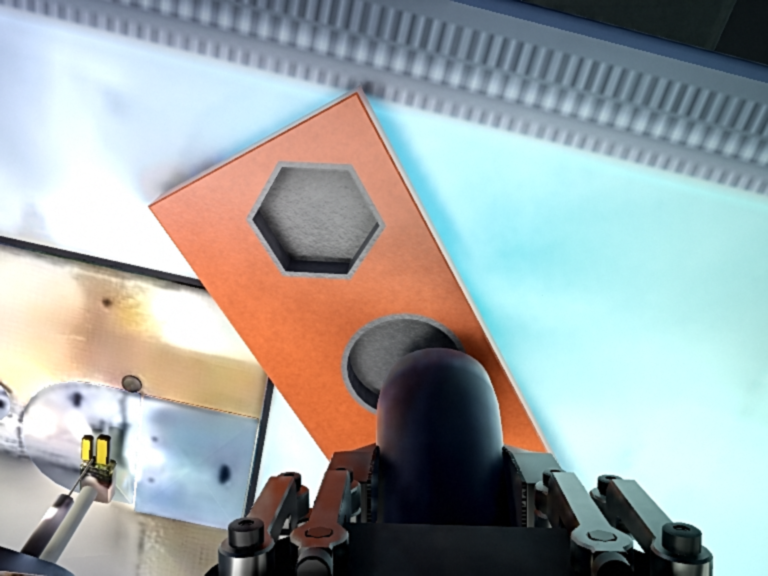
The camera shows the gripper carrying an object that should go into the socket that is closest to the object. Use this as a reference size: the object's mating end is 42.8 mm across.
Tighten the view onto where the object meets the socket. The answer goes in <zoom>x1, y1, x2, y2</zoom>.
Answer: <zoom>270, 220, 610, 560</zoom>
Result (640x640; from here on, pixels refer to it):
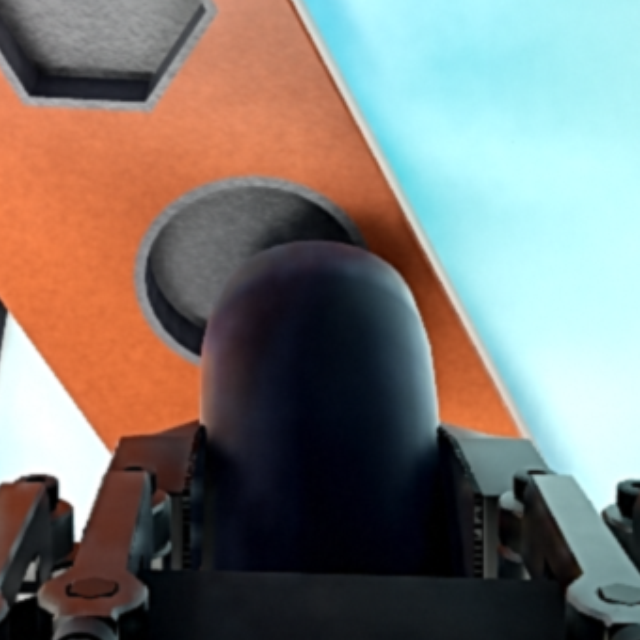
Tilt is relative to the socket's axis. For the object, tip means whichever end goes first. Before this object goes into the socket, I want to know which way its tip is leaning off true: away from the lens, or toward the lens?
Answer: Toward the lens
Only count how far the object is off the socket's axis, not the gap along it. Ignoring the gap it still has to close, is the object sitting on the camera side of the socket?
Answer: No
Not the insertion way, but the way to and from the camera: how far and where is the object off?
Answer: 5.9 mm too far from the camera
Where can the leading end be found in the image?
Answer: [313, 313]
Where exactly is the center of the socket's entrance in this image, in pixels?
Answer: [253, 281]
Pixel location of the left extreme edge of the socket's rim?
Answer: [144, 282]
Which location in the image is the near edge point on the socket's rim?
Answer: [251, 185]
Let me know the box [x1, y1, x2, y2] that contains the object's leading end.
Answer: [213, 236, 414, 383]
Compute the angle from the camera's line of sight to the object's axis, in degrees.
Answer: 43 degrees
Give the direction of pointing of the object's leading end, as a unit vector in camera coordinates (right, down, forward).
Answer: [0.03, -0.57, 0.82]
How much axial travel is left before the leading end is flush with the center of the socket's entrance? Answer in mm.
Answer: 2.6 mm
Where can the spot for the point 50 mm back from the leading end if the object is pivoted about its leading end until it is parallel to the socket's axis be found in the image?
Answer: [321, 488]
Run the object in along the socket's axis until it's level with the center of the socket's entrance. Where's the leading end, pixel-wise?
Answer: [312, 305]
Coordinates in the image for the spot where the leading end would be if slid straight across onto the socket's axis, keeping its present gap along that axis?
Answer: [253, 288]
